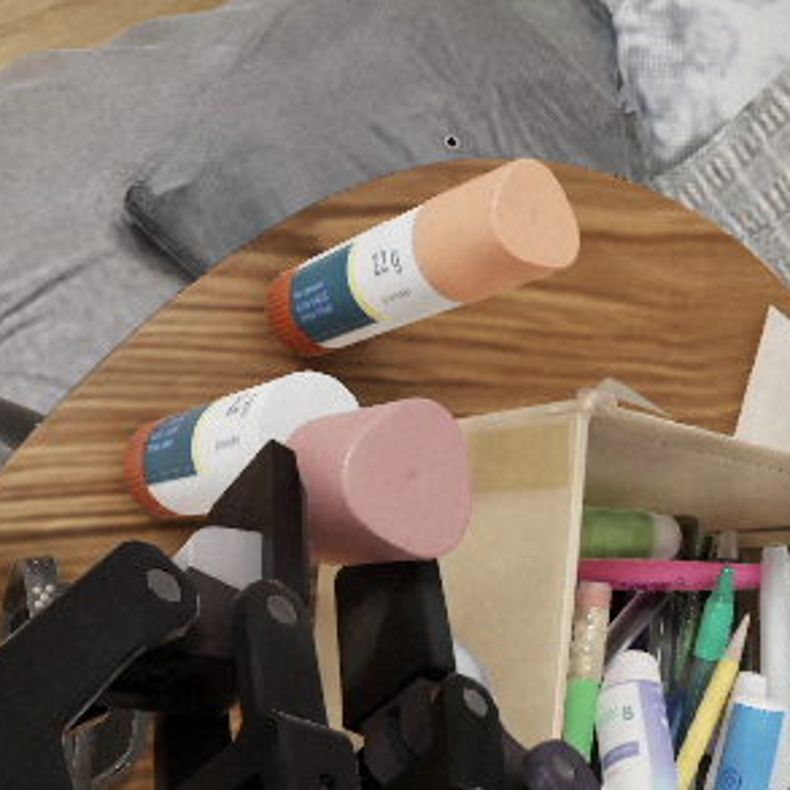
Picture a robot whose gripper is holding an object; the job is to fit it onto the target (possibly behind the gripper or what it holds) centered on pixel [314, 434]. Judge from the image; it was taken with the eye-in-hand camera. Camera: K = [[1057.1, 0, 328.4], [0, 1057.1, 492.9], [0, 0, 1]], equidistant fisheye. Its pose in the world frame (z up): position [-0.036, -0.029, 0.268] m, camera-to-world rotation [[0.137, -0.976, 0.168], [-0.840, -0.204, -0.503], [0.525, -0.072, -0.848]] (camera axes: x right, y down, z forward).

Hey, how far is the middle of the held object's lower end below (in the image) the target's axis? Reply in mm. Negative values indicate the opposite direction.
+12
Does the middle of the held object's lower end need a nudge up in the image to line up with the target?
Yes
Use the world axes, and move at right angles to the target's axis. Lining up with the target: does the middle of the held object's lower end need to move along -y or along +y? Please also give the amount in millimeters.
-y, 8 mm
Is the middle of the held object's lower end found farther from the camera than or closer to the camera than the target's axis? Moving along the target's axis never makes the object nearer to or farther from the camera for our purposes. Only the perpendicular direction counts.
Closer
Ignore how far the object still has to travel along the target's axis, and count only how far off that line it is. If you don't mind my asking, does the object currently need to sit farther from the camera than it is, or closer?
farther
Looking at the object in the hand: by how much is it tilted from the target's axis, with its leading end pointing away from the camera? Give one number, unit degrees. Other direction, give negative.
0
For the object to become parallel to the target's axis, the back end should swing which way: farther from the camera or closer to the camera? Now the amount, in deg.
0 deg
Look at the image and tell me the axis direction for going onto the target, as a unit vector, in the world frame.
[0.00, 0.00, -1.00]
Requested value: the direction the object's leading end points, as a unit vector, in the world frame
[-0.01, 0.00, -1.00]
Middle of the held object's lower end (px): (337, 490)
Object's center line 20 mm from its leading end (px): (400, 480)
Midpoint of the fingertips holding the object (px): (319, 518)
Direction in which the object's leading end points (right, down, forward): [-0.52, 0.08, 0.85]
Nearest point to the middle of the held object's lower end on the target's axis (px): (382, 418)
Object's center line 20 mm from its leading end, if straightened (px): (400, 481)
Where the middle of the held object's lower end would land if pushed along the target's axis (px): (271, 499)
